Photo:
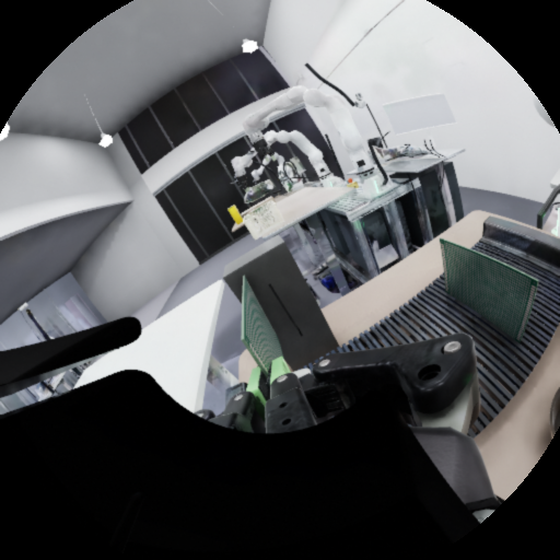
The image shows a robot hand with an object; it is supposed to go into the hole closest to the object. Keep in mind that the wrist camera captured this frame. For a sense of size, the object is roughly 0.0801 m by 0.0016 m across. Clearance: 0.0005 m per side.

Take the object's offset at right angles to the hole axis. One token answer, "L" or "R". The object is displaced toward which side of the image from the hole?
L
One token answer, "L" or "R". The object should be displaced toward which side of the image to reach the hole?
R
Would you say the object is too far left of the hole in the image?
Yes
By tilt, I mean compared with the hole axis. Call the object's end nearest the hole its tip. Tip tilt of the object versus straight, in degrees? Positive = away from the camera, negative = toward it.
+7°
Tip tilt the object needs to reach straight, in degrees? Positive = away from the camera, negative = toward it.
-7°
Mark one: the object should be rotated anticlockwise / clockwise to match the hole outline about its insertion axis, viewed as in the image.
anticlockwise
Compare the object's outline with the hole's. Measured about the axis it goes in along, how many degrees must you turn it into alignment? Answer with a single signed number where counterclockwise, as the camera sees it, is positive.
+5 degrees
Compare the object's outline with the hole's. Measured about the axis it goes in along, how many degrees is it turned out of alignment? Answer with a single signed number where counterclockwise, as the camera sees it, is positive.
-5 degrees
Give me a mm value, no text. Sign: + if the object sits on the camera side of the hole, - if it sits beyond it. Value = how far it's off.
17.5
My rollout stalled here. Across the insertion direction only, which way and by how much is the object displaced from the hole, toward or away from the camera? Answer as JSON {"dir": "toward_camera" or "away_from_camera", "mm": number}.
{"dir": "toward_camera", "mm": 17.5}
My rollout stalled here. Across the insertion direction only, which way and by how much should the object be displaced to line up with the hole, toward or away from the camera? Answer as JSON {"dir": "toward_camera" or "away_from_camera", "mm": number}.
{"dir": "away_from_camera", "mm": 17.5}
